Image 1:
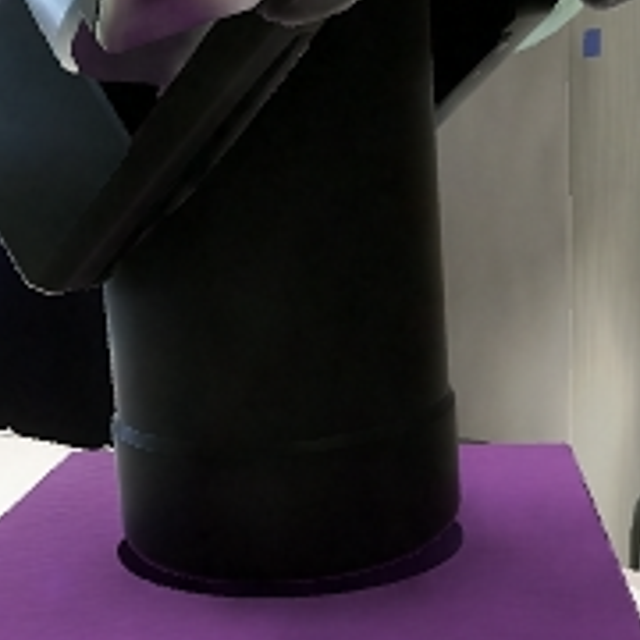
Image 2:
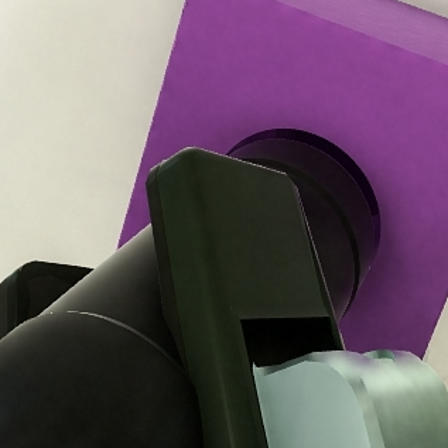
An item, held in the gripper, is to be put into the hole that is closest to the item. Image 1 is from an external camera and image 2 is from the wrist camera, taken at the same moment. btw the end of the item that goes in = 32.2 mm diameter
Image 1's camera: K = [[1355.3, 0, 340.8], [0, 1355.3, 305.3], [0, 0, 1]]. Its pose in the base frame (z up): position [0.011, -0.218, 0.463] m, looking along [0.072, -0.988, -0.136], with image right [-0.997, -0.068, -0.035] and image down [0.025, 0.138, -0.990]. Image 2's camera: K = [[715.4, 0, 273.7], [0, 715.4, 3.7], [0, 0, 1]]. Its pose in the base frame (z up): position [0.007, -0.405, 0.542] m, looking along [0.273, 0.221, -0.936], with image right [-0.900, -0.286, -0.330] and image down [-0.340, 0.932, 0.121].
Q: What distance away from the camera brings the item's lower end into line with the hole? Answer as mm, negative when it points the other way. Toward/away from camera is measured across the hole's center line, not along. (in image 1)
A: 0.2
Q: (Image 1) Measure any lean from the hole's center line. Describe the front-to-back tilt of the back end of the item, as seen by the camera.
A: Leaning toward the camera
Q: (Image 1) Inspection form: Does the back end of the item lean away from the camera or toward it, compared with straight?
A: The back end leans 3° toward the camera.
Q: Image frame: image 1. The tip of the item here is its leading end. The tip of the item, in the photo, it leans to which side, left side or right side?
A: right
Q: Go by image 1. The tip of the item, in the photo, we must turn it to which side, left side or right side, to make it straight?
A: left
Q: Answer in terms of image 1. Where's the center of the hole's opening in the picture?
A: (291, 537)
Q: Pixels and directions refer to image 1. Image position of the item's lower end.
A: (293, 527)
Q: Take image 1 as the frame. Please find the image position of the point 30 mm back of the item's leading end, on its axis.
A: (269, 212)
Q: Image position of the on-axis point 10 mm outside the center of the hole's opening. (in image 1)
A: (287, 434)
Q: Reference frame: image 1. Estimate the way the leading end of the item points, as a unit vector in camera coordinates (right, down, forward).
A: [0.07, 0.98, 0.18]
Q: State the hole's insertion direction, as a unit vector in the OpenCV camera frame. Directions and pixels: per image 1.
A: [0.04, 0.99, 0.14]
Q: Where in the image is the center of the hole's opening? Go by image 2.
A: (291, 216)
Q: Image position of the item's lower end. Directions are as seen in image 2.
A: (290, 220)
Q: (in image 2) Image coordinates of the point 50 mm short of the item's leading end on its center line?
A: (139, 407)
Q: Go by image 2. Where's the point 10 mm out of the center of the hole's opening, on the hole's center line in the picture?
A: (273, 240)
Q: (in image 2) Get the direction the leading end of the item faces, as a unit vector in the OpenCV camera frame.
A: [0.37, -0.15, 0.92]
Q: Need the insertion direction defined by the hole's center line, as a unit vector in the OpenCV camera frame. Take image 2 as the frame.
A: [0.33, -0.12, 0.94]
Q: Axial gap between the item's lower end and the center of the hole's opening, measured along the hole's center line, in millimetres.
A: 1.0 mm
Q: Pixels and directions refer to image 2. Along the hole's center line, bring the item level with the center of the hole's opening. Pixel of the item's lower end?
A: (292, 218)
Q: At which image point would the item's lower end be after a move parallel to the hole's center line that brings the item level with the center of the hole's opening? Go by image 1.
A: (294, 538)
